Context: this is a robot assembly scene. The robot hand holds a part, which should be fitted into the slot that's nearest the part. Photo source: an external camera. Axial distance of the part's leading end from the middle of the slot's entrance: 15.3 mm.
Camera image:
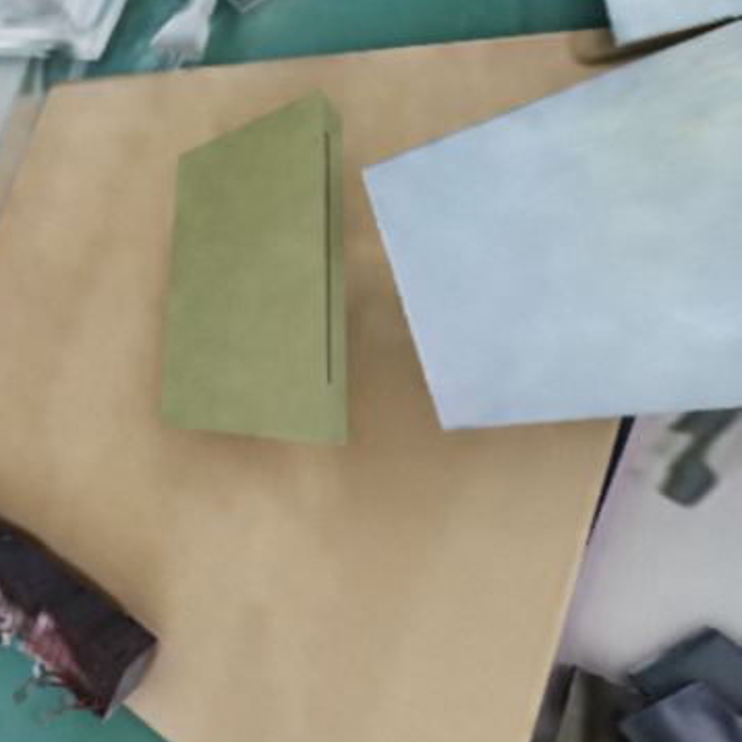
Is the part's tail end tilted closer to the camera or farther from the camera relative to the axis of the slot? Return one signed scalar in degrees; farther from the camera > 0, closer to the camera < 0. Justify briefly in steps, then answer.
If it were straight, the part would be seen about 78° from end-on
It's seen about 91° from end-on
Its tail end leans 91 - 78 = 13° farther from the camera, so its leading end points closer to the camera
Answer: 13
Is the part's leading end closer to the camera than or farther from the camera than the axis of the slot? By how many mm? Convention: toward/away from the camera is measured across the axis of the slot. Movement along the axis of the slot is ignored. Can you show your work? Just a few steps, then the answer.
Leading end at (396, 286), slot at (328, 251)
Gap along the axis ≈ 15.3 mm
Pushed straight in, it lands at (337, 294)
Its miss has a component of 2.7 px farther from the camera
Scale that way ≈ 1.18 px/mm
Offset = 2.7 / 1.18 = 2.3 mm
Answer: 2.3 mm farther
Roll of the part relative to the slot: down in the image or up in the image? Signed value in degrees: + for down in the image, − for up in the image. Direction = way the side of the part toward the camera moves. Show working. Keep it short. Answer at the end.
Across its leading end, its midline runs from (360, 170) to (441, 429)
Matched to the slot, that would run from (360, 171) to (441, 429)
So it's rolled about 1° down in the image
Answer: 1
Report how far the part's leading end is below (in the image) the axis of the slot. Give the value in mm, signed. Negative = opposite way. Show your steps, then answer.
Leading end at (396, 286), slot at (328, 251)
Gap along the axis ≈ 15.3 mm
Pushed straight in, it lands at (337, 294)
Its miss has a component of 43.8 px down in the image
Scale that way ≈ 3.26 px/mm
Offset = 43.8 / 3.26 = 13.4 mm
Answer: 13.4
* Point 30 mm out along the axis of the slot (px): (458, 225)
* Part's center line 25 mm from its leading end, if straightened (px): (524, 269)
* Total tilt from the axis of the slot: 15°
